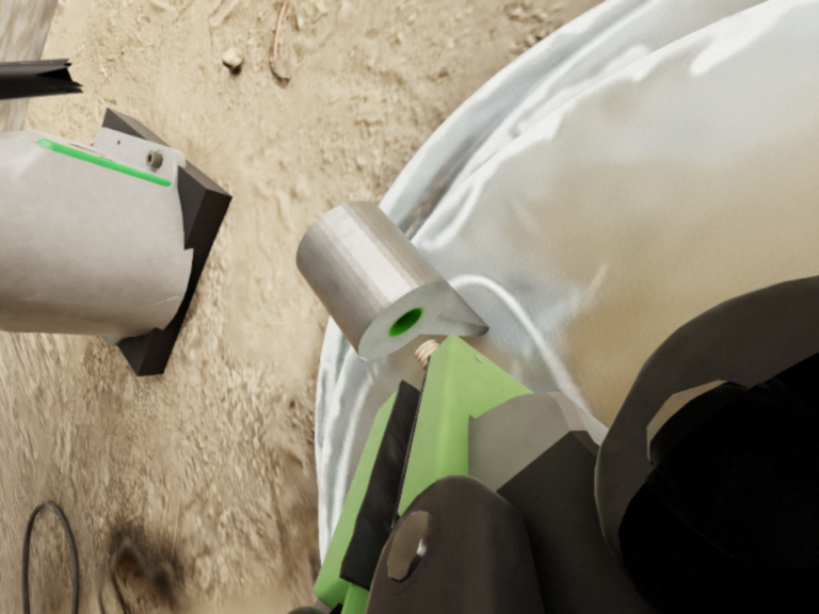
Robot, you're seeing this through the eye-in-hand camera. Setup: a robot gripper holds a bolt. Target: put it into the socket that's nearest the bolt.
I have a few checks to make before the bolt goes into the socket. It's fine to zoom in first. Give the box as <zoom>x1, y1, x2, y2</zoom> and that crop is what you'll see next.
<zoom>350, 260, 460, 370</zoom>
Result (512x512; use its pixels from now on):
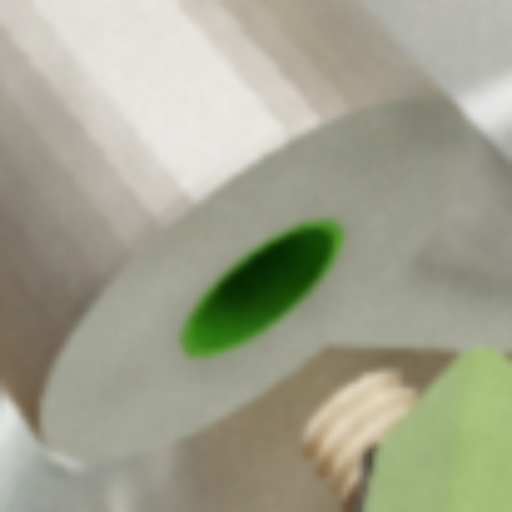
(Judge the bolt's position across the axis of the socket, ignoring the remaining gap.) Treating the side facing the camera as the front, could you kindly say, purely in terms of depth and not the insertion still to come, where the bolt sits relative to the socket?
In front of it
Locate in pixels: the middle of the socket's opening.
[263, 289]
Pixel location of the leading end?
[349, 407]
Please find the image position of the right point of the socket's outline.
[331, 234]
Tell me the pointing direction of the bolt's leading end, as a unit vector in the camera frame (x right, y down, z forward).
[-0.57, -0.70, 0.43]
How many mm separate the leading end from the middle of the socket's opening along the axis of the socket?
8.7 mm
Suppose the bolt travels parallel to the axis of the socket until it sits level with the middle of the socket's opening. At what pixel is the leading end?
[237, 267]
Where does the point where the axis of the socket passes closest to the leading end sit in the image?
[370, 423]
